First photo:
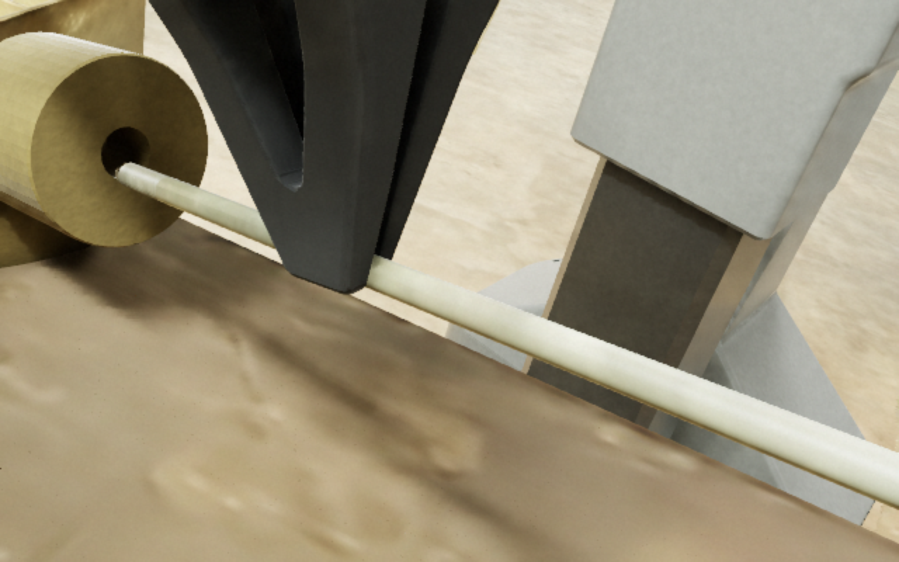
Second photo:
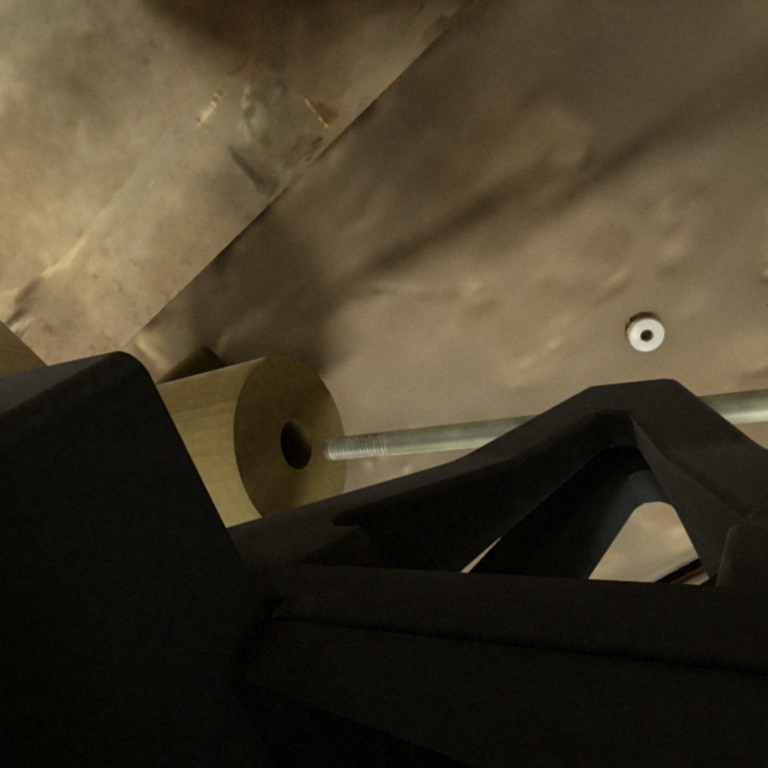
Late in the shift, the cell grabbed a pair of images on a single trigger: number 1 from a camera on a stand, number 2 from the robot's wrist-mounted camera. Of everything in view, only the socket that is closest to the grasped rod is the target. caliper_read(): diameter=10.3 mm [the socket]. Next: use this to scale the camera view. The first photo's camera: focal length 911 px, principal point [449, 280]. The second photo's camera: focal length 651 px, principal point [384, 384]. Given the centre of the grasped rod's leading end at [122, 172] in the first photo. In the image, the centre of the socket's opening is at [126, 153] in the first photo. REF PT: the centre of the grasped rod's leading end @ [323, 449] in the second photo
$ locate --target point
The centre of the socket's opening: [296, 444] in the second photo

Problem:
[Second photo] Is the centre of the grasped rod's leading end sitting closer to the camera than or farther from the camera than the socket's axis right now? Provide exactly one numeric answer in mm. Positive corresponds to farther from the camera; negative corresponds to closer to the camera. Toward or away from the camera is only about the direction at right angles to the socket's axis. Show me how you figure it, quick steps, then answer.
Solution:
The second photo: leading end at [323, 449], socket at [296, 444]
The first photo: leading end at [122, 172], socket at [126, 153]
Let g be the gap along the axis, d the offset away from the second photo's camera, and s the offset downward in the second photo
s ≈ 2.0 mm
In the second photo it looks 5.1 mm out along the axis: 0.8 g + 0.6 d - 0.01 s = 5.1
In the first photo it looks 3.5 mm across the axis (down is positive): 1.0 d + 0.06 s = 3.5
Solving: g = 3.9 mm, d = 3.4 mm
=> +3.4
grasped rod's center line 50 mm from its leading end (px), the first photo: [284, 236]
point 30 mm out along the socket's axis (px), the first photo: [219, 188]
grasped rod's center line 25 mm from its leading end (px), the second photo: [432, 438]
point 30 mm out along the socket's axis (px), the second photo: [427, 421]
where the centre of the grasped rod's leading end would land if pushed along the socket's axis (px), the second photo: [307, 452]
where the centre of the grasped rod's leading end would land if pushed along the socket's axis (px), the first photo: [111, 167]

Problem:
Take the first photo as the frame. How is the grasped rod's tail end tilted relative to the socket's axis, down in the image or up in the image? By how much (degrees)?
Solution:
0°

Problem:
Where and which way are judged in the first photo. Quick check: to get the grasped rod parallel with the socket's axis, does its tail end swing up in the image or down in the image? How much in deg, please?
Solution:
0°
